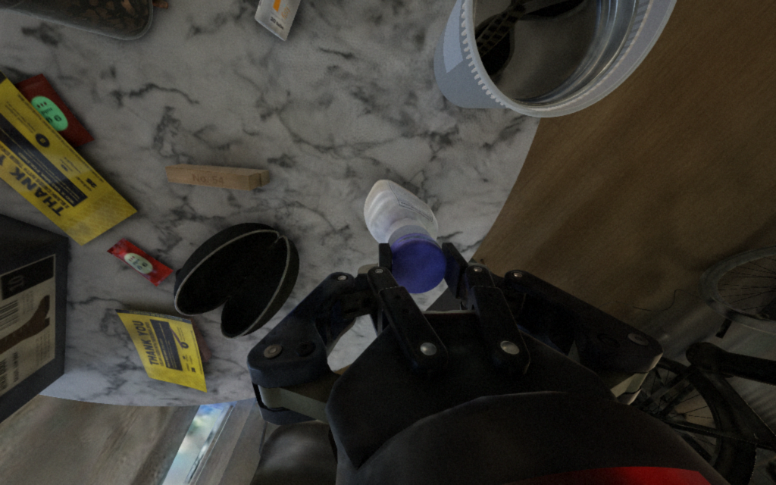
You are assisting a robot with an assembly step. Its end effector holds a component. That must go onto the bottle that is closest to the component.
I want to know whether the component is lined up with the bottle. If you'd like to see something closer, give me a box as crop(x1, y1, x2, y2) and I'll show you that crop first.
crop(380, 220, 480, 320)
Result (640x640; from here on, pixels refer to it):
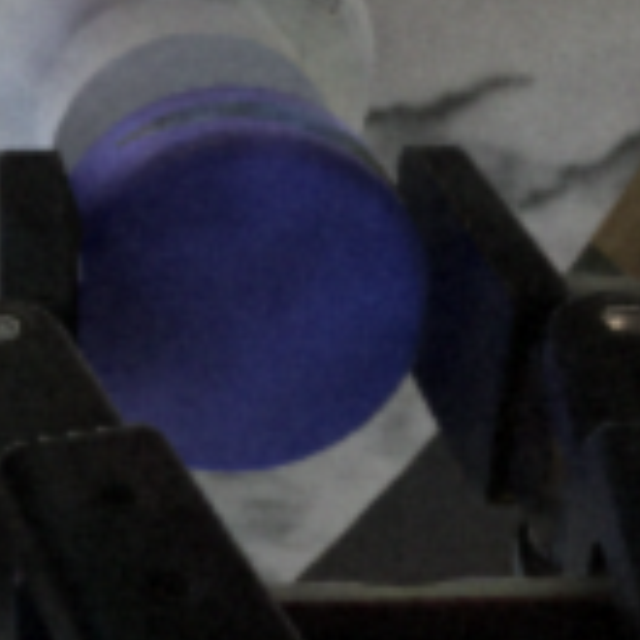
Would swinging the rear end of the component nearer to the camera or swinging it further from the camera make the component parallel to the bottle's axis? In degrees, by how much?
0°
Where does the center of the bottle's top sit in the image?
(195, 169)
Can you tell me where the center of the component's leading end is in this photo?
(223, 251)
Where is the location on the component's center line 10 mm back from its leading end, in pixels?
(238, 296)
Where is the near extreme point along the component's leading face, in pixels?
(167, 93)
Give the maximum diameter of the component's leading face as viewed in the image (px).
357
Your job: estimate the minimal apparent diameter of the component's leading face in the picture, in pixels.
317
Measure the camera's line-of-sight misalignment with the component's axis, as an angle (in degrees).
29
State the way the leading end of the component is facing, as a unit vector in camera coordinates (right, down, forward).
[-0.06, -0.41, 0.91]
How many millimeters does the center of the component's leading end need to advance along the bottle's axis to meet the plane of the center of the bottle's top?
18 mm
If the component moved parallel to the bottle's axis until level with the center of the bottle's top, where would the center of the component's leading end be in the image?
(198, 180)
